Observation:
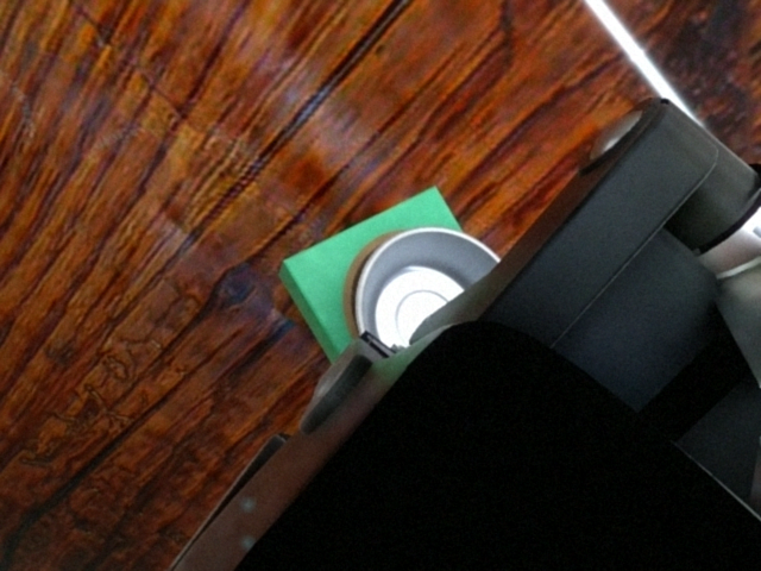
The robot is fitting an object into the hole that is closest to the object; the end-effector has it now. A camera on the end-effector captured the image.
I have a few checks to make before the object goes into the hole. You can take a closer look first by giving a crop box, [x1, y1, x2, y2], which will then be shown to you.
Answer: [300, 210, 590, 500]
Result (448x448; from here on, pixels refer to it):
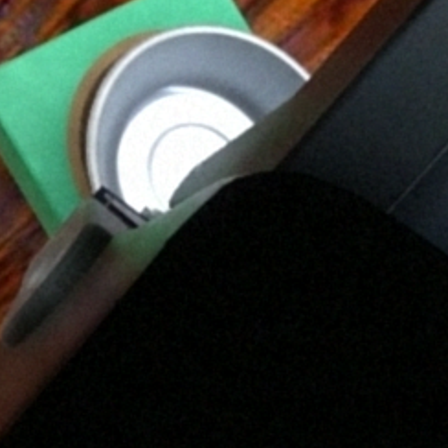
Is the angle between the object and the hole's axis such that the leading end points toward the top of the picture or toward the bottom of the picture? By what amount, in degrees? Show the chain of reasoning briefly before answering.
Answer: Leading end at (196, 174)
10 mm back along its center line: (211, 165)
If it were straight, that would be at (213, 170)
The difference has a component of 4.6 px toward the top of the picture
At about 3.64 px/mm, that's 4.6 / 3.64 = 1.3 mm
Its tail end leans asin(1.3 / 10) = 7° that way, so its leading end points toward the bottom of the picture
=> Down, 7°
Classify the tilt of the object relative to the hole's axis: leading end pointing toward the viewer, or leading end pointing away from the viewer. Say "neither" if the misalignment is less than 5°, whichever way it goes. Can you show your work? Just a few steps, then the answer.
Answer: If it were straight, the object would be seen about 29° from end-on
It's seen about 28° from end-on
Its tail end leans 29 - 28 = 1° toward the viewer, so its leading end points away from the viewer
=> neither
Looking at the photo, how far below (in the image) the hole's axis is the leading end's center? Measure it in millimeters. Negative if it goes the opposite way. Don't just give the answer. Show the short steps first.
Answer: Leading end at (196, 174), hole at (182, 143)
Gap along the axis ≈ 9.1 mm
Pushed straight in, it lands at (183, 177)
Its miss has a component of 32.9 px toward the bottom of the picture
Scale that way ≈ 3.23 px/mm
Offset = 32.9 / 3.23 = 10.2 mm
=> 10.2
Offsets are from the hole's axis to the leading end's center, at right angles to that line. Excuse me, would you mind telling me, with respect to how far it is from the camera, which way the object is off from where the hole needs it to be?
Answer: Too near the camera
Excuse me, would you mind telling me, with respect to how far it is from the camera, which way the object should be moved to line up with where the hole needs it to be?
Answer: Farther from the camera
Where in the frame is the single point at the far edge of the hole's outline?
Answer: (267, 118)
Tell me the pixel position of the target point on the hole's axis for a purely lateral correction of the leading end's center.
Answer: (196, 138)
